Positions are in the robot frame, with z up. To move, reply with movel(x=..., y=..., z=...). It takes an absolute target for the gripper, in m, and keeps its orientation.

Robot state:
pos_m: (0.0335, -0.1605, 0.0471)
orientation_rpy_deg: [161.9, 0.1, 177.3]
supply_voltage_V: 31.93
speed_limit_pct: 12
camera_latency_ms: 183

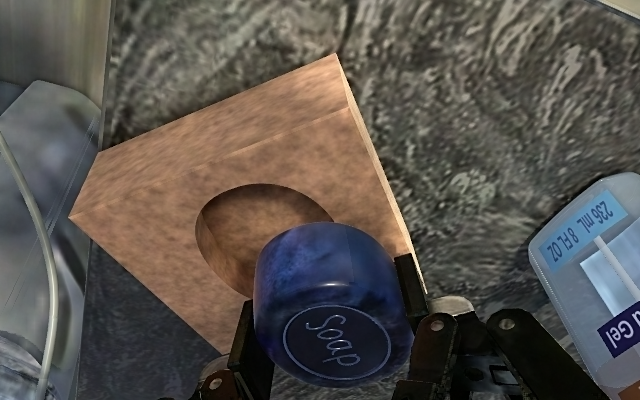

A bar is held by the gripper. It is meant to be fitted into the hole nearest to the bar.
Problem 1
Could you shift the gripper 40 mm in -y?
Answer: movel(x=0.0335, y=-0.2005, z=0.0471)
